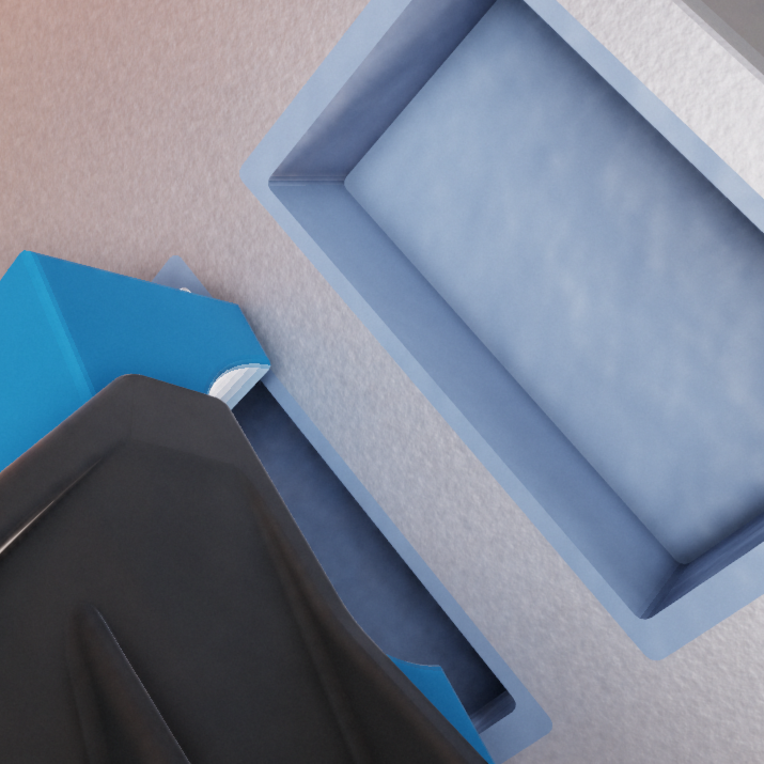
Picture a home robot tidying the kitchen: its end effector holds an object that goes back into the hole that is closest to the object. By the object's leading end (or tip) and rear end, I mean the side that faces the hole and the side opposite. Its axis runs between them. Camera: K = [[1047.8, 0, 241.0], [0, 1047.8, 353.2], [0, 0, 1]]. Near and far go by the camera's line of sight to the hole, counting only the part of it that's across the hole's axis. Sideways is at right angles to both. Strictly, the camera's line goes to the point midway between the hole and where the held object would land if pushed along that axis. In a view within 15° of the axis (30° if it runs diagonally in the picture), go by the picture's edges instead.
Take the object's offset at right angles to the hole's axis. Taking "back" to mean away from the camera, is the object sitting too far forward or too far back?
too far forward

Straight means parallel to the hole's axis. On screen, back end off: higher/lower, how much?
Higher, 19°

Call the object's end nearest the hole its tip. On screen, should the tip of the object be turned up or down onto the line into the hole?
up
